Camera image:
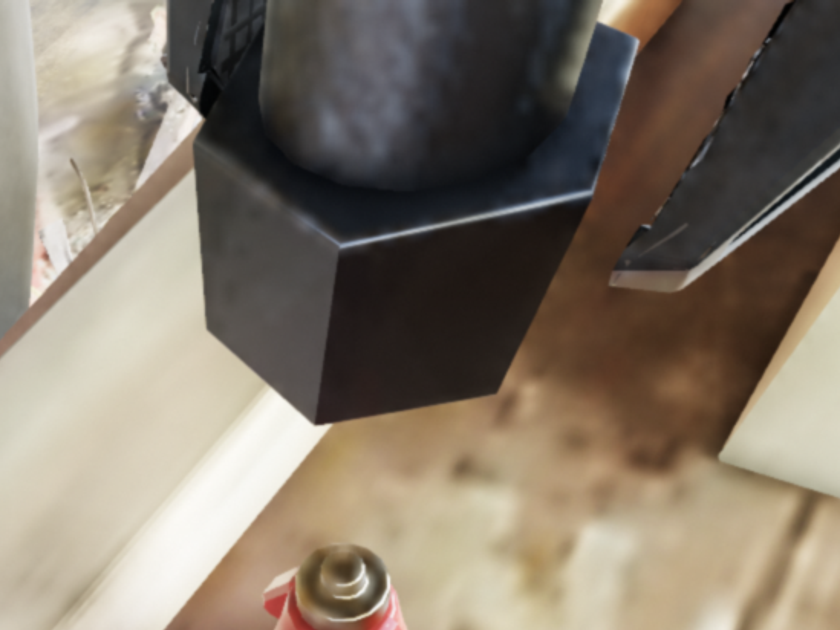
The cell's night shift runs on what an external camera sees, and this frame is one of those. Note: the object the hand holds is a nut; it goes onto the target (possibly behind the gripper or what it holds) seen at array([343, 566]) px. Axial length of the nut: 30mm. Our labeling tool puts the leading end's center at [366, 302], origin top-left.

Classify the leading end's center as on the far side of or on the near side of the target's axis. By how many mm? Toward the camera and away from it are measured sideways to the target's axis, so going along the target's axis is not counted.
far side, 4 mm

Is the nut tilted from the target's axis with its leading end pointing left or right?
left

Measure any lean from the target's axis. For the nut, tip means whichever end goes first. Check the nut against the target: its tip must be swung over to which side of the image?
Right

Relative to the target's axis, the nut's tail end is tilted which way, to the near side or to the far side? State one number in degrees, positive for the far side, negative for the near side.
-5

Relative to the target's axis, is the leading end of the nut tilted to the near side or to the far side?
far side

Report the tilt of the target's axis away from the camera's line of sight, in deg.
31°

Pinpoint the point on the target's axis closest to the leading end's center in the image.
[354, 341]

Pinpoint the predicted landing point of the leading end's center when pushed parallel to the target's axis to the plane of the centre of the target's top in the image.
[351, 537]
